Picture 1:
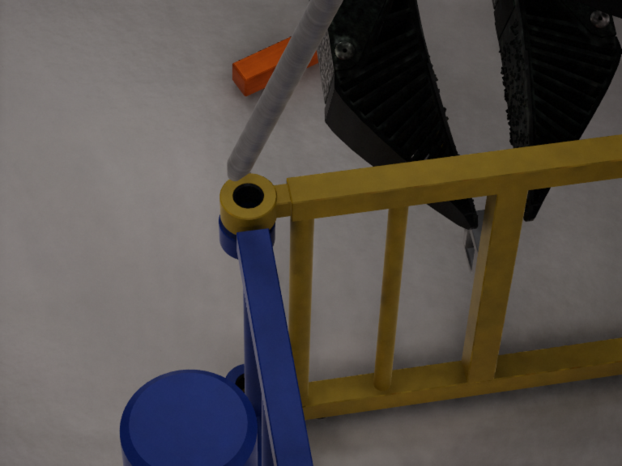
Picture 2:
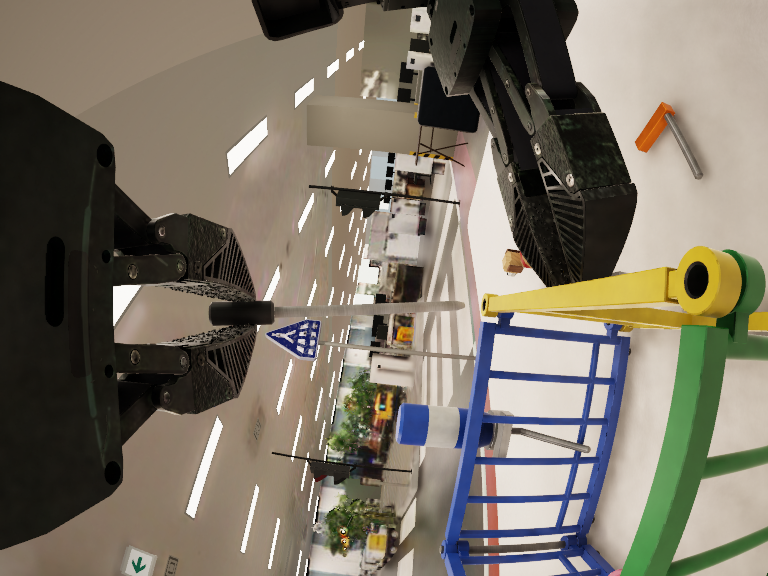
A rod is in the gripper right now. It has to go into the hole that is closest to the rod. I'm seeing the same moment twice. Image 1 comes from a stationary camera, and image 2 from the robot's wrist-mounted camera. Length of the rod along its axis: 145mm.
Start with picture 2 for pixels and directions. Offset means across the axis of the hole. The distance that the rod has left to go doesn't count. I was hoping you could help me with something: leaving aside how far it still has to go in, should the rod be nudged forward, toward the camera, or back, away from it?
forward

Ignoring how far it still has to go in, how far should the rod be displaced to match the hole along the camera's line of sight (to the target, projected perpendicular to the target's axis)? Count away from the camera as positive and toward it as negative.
-3.5 mm

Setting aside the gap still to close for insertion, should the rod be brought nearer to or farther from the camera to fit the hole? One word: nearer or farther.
nearer

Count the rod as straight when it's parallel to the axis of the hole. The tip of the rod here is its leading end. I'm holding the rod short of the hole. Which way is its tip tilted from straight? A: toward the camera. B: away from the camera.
B

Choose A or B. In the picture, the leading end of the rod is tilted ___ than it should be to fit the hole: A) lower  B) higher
B

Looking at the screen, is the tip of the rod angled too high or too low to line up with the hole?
Too high

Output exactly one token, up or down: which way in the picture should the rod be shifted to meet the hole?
up

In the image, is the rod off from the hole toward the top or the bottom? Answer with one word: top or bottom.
bottom
